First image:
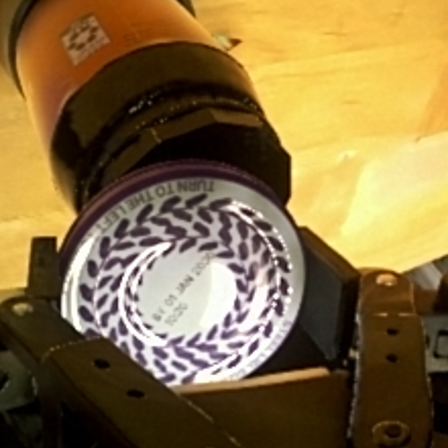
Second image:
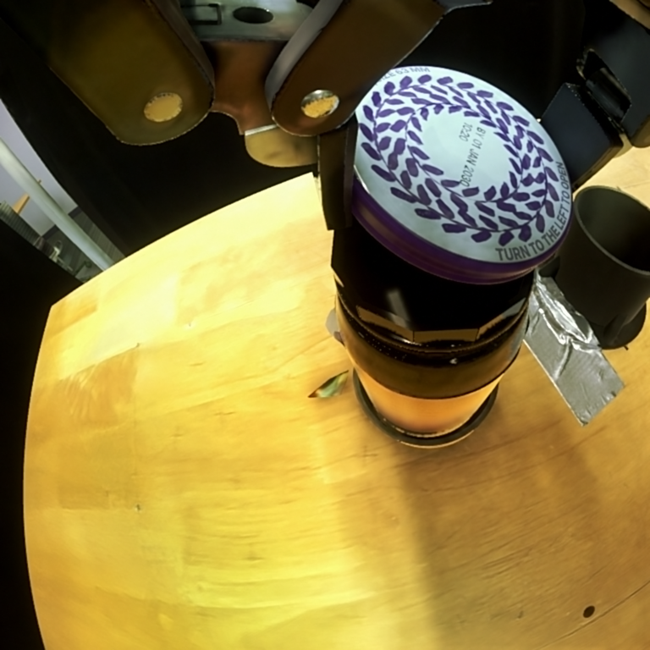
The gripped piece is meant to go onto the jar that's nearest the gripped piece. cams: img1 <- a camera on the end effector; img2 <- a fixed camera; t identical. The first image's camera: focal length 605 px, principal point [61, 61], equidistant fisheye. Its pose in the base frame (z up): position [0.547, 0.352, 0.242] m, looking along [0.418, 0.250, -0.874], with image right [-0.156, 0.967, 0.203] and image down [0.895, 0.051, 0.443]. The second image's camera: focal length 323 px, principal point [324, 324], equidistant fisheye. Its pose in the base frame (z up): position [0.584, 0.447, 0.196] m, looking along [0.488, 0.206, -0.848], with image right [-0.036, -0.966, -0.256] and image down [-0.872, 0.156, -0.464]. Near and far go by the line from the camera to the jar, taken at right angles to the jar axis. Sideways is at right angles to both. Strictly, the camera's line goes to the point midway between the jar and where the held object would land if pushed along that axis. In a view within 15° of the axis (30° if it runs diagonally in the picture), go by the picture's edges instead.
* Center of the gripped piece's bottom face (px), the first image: [180, 281]
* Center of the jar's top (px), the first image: [200, 213]
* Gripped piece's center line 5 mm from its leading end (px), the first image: [184, 289]
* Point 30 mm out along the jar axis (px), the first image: [245, 290]
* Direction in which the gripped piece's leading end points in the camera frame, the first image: [-0.02, -0.08, 1.00]
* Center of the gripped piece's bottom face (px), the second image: [456, 165]
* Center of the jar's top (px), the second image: [434, 236]
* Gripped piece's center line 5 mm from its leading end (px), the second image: [463, 153]
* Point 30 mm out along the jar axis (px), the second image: [431, 141]
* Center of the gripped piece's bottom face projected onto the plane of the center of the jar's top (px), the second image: [455, 208]
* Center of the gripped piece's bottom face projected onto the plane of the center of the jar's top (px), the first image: [160, 241]
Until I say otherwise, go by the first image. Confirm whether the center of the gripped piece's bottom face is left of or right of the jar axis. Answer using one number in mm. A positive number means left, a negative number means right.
13.3
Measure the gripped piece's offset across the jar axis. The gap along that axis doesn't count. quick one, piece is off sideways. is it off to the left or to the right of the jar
to the left
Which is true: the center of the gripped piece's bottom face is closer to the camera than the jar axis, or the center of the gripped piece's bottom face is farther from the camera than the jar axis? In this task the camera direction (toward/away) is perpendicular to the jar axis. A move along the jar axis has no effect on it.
Farther
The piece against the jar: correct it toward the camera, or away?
toward the camera
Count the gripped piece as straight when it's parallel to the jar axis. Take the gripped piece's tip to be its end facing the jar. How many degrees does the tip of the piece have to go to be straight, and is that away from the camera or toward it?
25°, toward the camera
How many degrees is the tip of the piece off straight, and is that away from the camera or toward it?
25°, away from the camera
